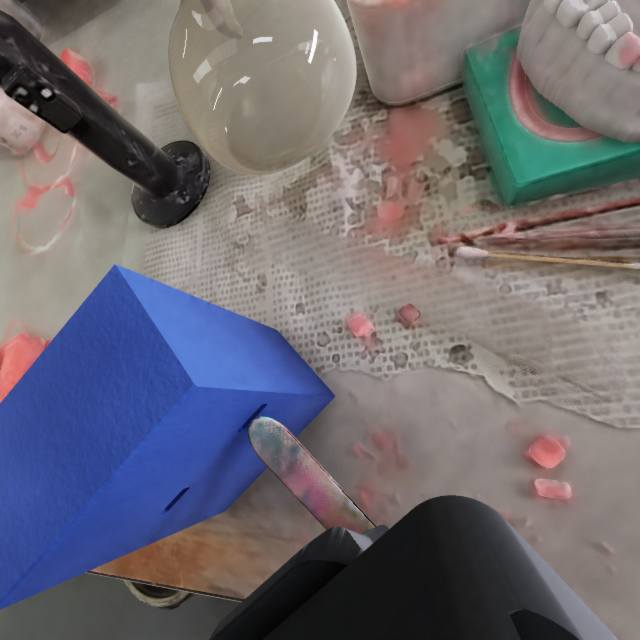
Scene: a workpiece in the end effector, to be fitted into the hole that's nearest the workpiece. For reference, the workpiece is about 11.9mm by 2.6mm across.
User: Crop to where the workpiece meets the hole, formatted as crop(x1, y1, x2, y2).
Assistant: crop(180, 360, 380, 560)
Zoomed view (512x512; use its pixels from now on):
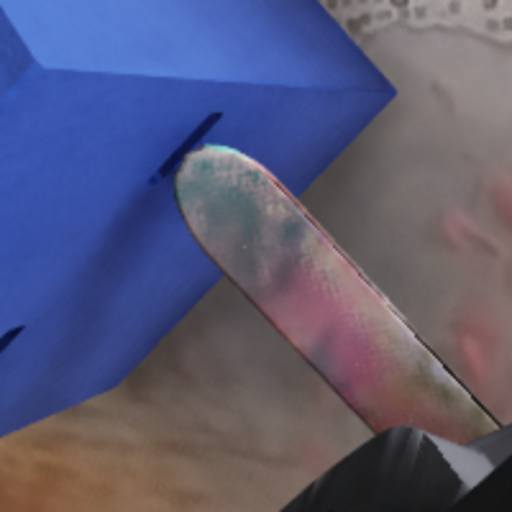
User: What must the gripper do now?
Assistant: Swing the workpiece's rear end 7° to the left and 21° toward the viewer, pivoting on its leading end. Turn it 12° anticlockwise, as seen from its rear end. Move the workpiece 2.5 mm away from the viewer. Then push it straight in.
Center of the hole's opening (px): (184, 148)
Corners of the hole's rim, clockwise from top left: (211, 112), (225, 112), (158, 183), (142, 185)
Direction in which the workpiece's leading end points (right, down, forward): [-0.69, -0.72, 0.06]
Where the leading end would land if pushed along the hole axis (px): (177, 144)
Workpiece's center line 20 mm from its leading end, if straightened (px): (284, 293)
